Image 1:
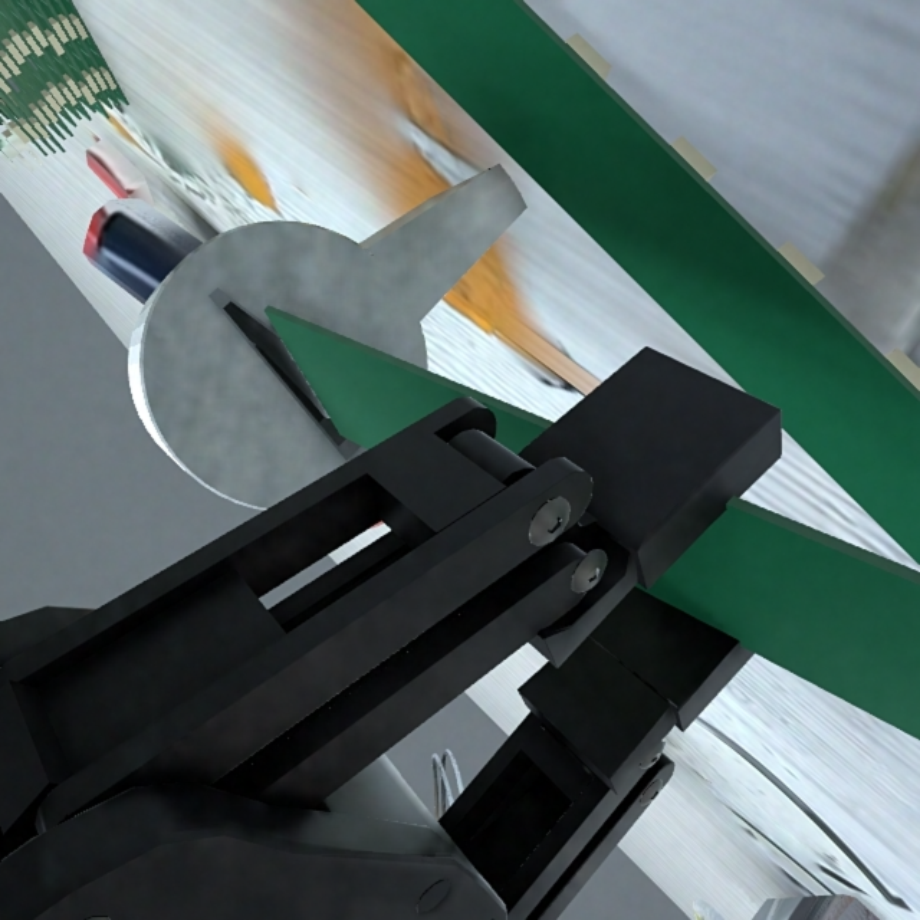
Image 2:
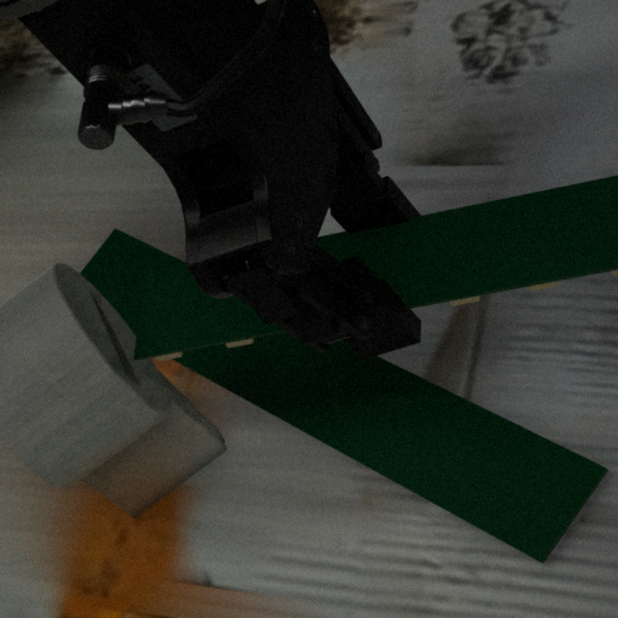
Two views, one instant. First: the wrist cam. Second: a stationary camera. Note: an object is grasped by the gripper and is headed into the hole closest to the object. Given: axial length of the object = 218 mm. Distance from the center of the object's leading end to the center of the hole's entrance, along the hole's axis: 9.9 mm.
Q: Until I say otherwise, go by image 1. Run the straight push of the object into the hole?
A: Not yet. Tilt the object's tail end 23° left and 17° toward the top of the picture, pivoting on its leading end. Then push it straight in.

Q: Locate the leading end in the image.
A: [310, 370]

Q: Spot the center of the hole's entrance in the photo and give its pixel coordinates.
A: [295, 369]

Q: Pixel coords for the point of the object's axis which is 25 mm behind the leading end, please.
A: [407, 416]

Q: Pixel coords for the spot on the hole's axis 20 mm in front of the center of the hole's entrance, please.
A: [324, 368]

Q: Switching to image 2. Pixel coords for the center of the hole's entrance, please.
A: [114, 337]

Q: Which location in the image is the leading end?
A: [141, 317]

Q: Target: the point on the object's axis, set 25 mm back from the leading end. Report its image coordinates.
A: [220, 302]

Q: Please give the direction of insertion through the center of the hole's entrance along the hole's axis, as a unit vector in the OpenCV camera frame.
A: [-0.80, 0.59, 0.12]

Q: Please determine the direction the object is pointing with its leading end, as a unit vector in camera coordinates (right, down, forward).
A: [-0.92, 0.18, 0.35]

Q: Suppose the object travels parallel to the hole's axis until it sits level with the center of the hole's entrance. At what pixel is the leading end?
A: [114, 338]

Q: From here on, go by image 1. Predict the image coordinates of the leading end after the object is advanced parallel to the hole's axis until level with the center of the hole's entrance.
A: [296, 371]

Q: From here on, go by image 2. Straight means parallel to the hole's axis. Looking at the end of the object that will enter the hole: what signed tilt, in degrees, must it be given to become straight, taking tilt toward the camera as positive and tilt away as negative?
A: 17°

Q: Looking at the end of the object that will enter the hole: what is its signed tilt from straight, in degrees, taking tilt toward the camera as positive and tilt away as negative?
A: -17°
